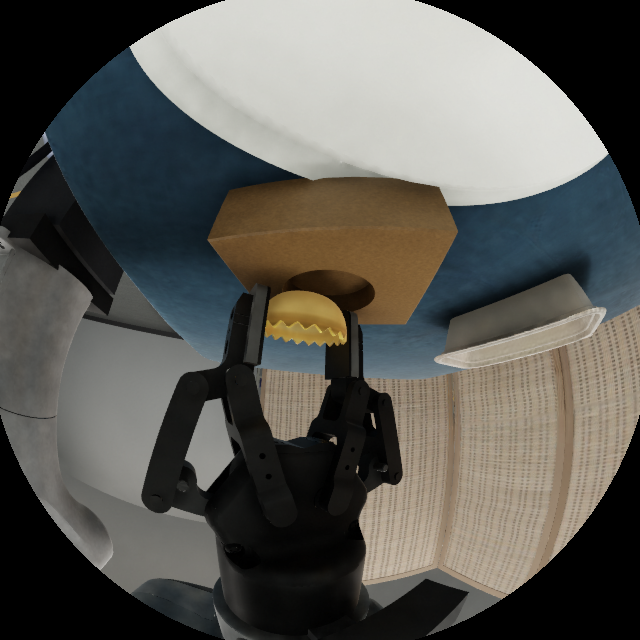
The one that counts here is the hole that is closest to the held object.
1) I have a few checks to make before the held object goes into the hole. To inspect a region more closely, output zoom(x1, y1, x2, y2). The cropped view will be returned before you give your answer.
zoom(200, 190, 440, 430)
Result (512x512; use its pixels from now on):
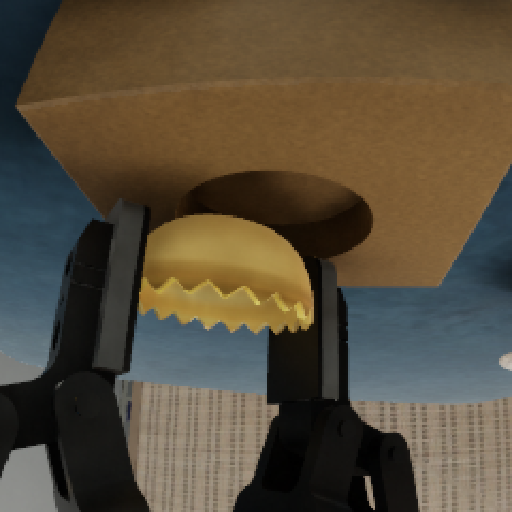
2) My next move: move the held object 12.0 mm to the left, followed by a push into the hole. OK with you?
Not yet. That move goes the wrong way. Swing the held object's tail end 3° to the right and 6° nearer to the camera, pivoting on its leading end. Move the held object 12.0 mm to the right. Then push it straight in.
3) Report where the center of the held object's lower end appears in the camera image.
(225, 232)
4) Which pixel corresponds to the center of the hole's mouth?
(274, 225)
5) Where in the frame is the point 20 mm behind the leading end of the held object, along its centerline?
(215, 310)
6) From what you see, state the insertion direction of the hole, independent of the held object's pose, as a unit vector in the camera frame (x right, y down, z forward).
[0.05, -0.93, 0.36]
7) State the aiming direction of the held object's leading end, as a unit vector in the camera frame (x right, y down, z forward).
[0.11, -0.96, 0.26]
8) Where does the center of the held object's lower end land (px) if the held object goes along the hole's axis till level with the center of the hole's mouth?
(226, 224)
